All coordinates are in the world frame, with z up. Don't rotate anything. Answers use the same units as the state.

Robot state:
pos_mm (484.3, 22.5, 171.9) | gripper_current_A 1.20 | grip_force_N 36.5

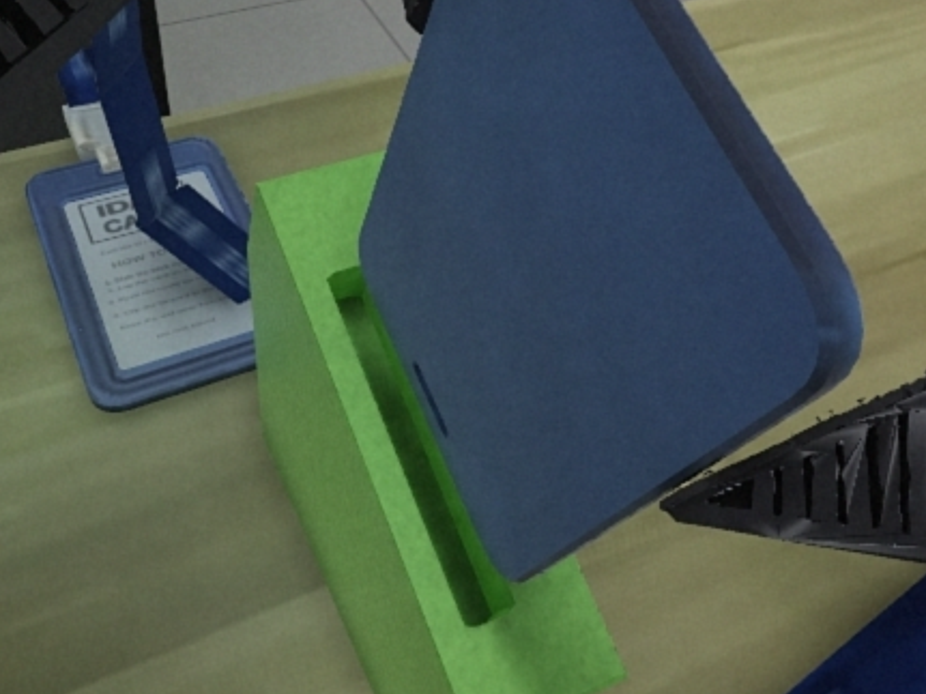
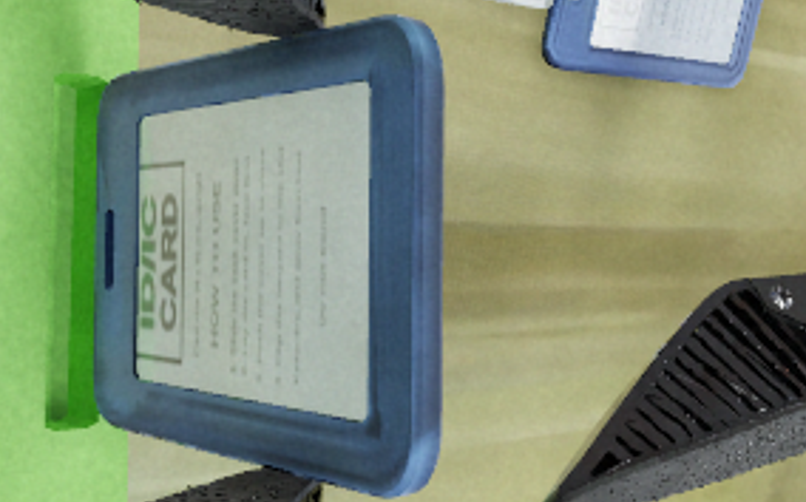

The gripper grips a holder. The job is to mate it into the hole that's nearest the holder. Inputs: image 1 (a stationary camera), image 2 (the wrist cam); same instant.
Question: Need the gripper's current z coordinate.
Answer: 171.9 mm
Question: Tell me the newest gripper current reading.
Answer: 1.20 A
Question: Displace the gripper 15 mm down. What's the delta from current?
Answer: (0.0, 0.0, -15.0)
